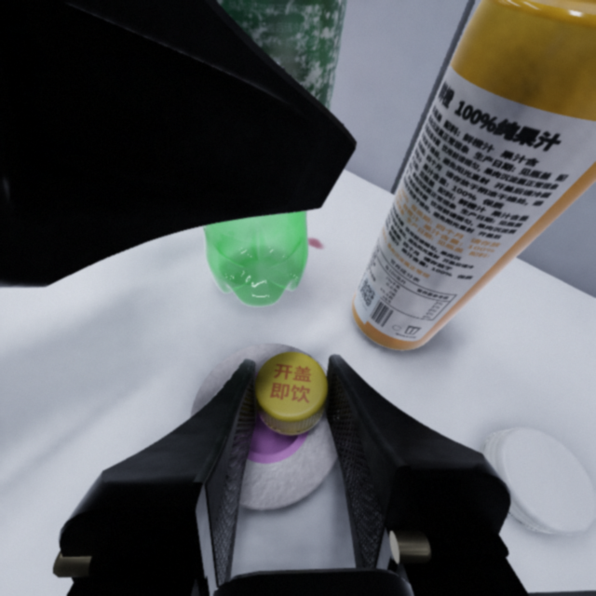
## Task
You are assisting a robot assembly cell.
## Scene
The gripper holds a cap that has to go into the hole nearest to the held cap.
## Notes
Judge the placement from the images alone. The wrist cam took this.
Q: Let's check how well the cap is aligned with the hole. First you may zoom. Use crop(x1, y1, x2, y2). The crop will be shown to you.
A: crop(210, 270, 430, 490)
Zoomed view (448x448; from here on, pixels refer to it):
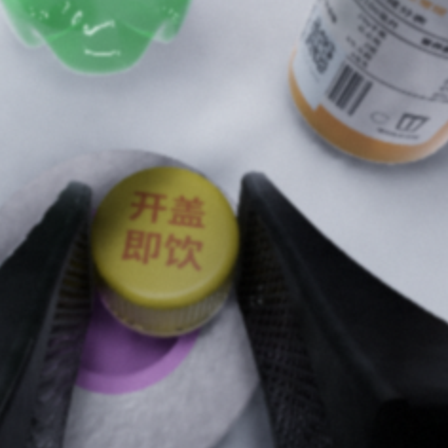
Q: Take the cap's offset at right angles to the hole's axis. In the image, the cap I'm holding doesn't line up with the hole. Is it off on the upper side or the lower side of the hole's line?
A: upper
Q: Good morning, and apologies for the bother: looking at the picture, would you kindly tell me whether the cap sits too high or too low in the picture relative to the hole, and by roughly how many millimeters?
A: Too high, by 5 mm
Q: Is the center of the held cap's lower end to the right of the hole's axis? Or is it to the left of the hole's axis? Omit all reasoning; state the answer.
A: right
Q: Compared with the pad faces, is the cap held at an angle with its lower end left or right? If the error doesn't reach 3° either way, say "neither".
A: neither
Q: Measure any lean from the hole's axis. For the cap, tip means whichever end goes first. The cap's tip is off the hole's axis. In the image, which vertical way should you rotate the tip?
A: Up
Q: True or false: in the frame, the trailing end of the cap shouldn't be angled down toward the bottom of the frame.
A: False
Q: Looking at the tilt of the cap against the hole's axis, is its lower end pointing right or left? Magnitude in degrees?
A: right, 1.9°
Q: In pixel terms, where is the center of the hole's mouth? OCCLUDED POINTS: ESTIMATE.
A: (118, 290)
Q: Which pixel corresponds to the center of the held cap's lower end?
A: (163, 262)
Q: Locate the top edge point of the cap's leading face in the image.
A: (164, 198)
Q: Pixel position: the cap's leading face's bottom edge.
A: (162, 337)
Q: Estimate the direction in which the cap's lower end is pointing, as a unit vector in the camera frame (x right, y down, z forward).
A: [-0.04, 0.67, 0.74]
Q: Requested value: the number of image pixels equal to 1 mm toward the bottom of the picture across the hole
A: 4.8
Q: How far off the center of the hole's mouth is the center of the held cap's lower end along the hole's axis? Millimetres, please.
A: Unclear from nearly end-on: roughly 0 to 7 mm. A look from the side would help.
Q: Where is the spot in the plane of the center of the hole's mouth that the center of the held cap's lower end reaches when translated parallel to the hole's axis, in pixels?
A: (162, 267)
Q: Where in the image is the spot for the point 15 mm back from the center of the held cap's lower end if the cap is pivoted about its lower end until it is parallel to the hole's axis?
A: (167, 241)
